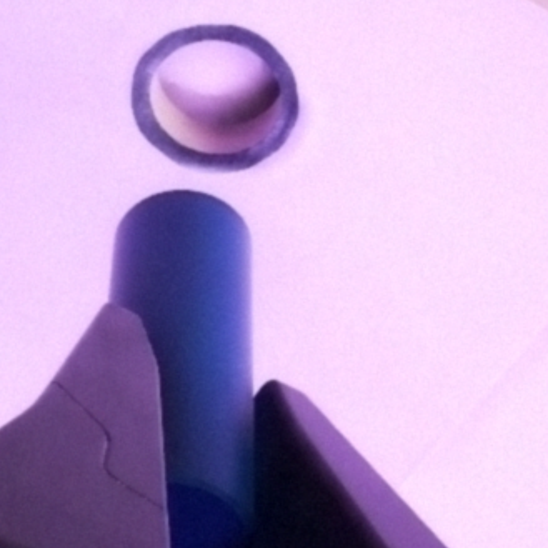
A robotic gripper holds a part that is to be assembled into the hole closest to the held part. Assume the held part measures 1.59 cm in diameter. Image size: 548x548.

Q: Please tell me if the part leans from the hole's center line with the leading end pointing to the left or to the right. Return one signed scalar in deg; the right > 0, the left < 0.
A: -4.6
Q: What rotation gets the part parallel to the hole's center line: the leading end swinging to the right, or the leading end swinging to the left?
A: right
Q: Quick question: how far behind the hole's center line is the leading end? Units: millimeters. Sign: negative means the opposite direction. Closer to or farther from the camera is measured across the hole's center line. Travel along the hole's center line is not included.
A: 0
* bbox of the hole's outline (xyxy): [149, 40, 281, 157]
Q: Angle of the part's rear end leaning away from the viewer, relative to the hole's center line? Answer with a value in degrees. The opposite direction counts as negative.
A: 0.3
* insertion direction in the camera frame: [0.14, -0.54, 0.83]
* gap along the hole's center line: 35 mm
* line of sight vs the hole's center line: 29.6 degrees
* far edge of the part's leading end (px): [172, 301]
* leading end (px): [182, 245]
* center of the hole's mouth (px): [215, 99]
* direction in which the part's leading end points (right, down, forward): [0.06, -0.56, 0.83]
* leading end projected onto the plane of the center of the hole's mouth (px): [211, 96]
